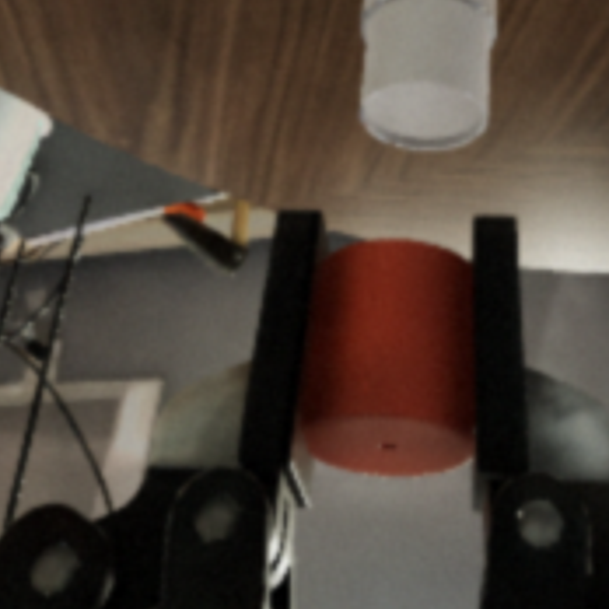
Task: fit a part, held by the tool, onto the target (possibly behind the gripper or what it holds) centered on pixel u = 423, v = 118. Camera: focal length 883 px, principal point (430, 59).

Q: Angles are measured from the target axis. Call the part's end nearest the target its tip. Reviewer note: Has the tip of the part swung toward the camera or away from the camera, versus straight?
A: The tip has swung 7° away from the camera.

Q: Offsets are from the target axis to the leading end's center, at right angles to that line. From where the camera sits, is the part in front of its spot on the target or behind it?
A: behind

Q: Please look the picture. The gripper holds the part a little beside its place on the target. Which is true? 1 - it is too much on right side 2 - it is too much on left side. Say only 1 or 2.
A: 2

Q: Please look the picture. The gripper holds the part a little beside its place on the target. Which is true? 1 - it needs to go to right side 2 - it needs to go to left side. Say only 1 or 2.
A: 1

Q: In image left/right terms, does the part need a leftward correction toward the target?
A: No
